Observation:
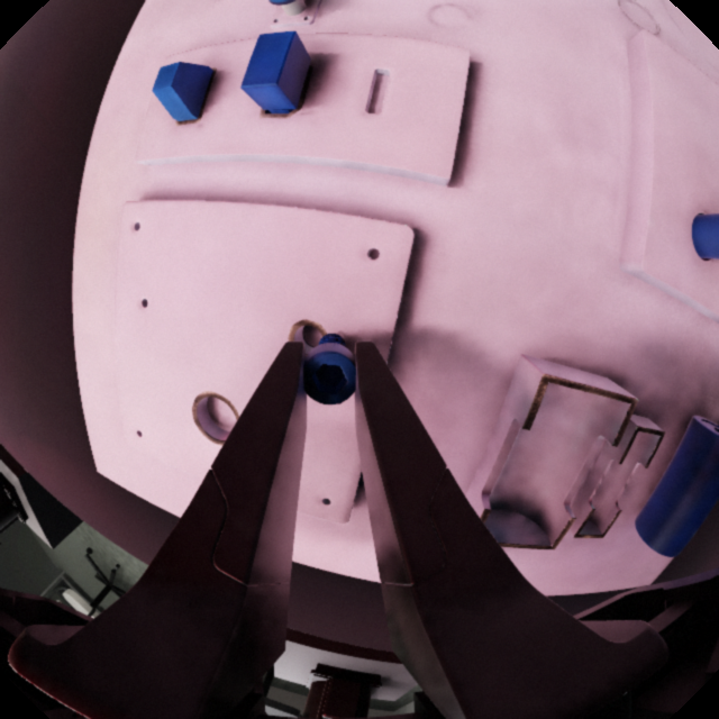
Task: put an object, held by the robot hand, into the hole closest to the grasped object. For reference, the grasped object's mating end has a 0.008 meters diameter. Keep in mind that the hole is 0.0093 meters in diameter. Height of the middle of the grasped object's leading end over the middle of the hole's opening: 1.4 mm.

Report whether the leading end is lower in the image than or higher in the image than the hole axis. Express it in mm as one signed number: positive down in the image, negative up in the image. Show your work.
Leading end at (332, 346), hole at (308, 340)
Gap along the axis ≈ 1.4 mm
Pushed straight in, it lands at (333, 344)
Its miss has a component of 3.8 px down in the image
Scale that way ≈ 3.22 px/mm
Offset = 3.8 / 3.22 = 1.2 mm
Answer: 1.2
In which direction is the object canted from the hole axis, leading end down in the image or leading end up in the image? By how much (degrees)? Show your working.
Leading end at (332, 346)
20 mm back along its center line: (330, 367)
If it were straight, that would be at (313, 365)
The difference has a component of 1.5 px down in the image
At about 4.0 px/mm, that's 1.5 / 4.0 = 0.4 mm
Its rear end leans asin(0.4 / 20) = 1° that way, so its leading end points up in the image
Answer: up, 1°
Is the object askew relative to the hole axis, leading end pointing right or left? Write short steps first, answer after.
Leading end at (332, 346)
20 mm back along its center line: (330, 367)
If it were straight, that would be at (313, 365)
The difference has a component of 16.5 px right
At about 4.05 px/mm, that's 16.5 / 4.05 = 4.1 mm
Its rear end leans asin(4.1 / 20) = 12° that way, so its leading end points left
Answer: left
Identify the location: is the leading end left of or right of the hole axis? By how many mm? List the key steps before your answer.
Leading end at (332, 346), hole at (308, 340)
Gap along the axis ≈ 1.4 mm
Pushed straight in, it lands at (333, 344)
Its miss has a component of 25.0 px right
Scale that way ≈ 3.19 px/mm
Offset = 25.0 / 3.19 = 7.8 mm
Answer: right, 7.8 mm
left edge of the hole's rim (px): (293, 339)
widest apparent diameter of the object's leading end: 27 px
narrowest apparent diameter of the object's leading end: 26 px
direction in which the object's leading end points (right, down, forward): [-0.06, -0.30, 0.95]
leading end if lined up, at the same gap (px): (306, 341)
